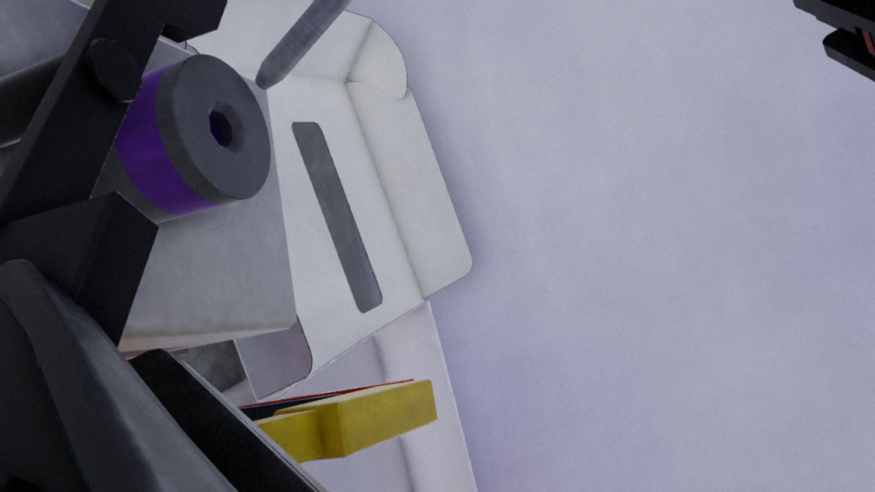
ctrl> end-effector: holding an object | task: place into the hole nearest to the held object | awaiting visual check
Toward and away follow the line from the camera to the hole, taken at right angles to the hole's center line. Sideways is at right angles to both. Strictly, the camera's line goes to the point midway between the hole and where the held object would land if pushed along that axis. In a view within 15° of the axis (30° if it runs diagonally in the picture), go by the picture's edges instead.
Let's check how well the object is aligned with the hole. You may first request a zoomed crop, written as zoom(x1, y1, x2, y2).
zoom(180, 30, 390, 240)
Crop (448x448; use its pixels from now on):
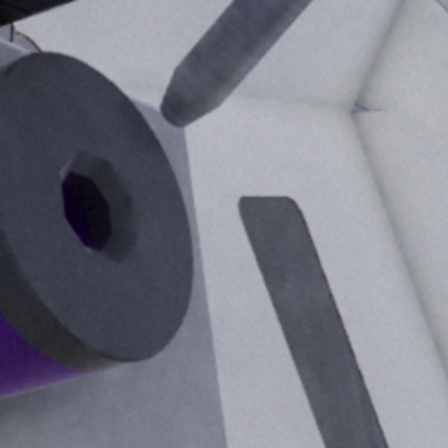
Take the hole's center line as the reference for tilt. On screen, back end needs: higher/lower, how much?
Lower, 28°
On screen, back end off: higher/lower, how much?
Higher, 28°
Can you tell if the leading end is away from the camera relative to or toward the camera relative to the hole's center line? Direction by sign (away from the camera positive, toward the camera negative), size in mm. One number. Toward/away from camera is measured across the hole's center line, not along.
7.6
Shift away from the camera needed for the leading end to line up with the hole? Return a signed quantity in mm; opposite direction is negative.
-7.6
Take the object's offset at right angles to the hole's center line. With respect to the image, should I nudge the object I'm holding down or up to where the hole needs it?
down
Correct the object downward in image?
Yes
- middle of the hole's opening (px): [99, 207]
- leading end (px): [170, 118]
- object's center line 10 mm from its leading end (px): [239, 38]
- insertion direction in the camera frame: [-0.91, 0.20, 0.36]
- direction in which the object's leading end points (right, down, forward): [-0.69, 0.64, 0.34]
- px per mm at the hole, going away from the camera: 6.5
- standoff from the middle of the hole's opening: 5.3 mm
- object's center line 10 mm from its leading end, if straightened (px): [264, 87]
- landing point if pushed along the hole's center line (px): [122, 134]
